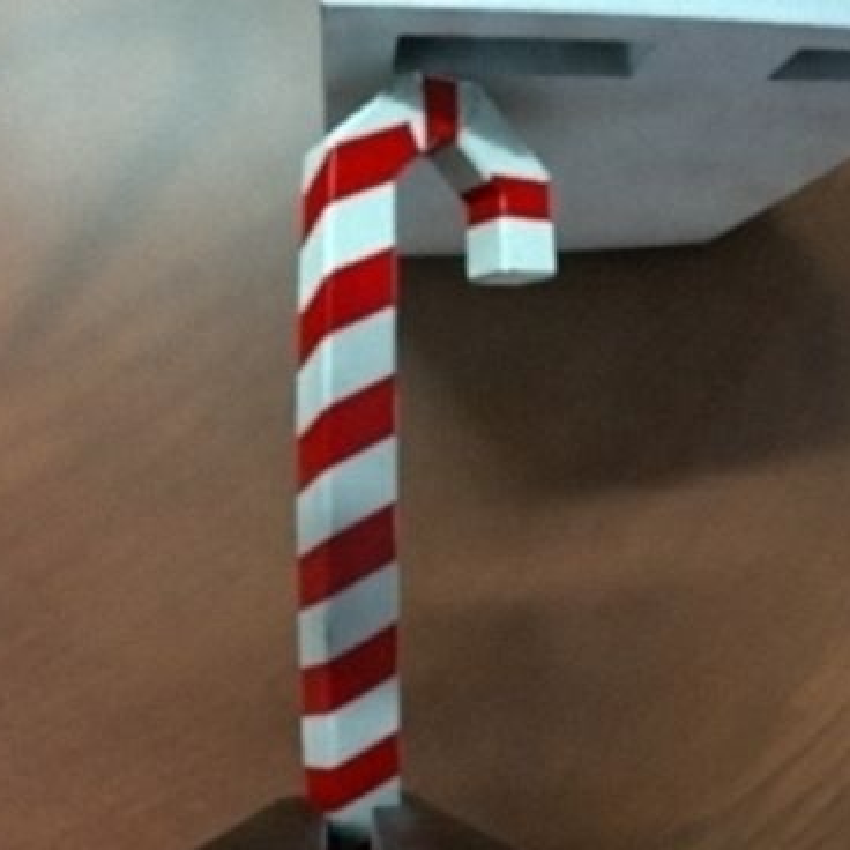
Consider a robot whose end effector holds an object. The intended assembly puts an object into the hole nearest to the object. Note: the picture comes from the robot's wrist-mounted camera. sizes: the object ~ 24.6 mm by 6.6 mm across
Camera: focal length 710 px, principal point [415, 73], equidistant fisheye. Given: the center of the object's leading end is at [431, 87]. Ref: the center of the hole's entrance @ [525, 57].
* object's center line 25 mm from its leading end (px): [435, 337]
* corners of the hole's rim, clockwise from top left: [397, 33], [660, 41], [631, 77], [390, 73]
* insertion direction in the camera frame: [-0.03, -0.89, 0.45]
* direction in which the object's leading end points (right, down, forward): [-0.01, -0.91, 0.42]
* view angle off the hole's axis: 62.6°
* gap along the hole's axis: 0.9 mm
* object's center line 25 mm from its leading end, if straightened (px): [443, 336]
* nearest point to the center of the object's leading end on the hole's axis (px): [526, 65]
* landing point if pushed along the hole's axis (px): [431, 80]

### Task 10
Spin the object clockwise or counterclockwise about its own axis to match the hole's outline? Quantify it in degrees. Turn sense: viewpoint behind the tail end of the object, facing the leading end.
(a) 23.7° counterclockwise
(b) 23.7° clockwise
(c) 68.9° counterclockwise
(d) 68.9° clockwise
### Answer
a

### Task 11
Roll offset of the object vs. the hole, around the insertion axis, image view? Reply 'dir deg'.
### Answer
cw 23.7

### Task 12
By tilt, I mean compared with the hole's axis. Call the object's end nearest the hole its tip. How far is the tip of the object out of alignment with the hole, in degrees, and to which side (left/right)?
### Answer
1.8 degrees, right

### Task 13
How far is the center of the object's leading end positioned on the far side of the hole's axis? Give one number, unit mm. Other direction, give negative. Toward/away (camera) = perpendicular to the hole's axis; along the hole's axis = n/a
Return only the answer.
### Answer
3.3

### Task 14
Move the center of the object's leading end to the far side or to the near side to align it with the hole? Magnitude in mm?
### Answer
3.3 mm to the near side

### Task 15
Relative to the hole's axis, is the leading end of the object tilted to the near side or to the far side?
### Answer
near side

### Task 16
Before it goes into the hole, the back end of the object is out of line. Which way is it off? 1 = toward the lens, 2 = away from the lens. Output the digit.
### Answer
2

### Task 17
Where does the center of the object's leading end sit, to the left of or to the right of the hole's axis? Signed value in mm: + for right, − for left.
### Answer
-9.6
